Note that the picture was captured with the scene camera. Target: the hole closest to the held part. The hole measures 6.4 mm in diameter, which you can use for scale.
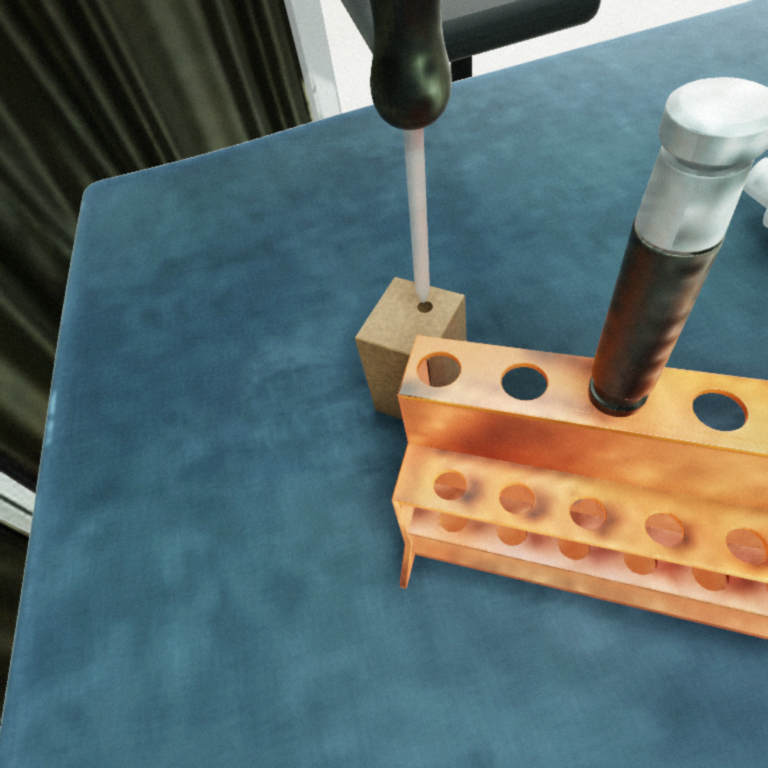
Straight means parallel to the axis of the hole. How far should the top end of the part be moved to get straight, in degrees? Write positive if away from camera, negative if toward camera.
+4°
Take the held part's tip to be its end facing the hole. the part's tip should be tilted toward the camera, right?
yes
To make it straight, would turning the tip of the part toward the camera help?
Yes
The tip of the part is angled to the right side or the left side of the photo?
It is angled to the left side.
